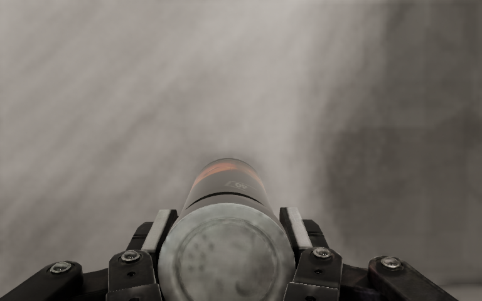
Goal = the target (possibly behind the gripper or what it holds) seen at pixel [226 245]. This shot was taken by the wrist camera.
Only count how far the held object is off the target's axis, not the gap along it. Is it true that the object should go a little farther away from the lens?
Yes
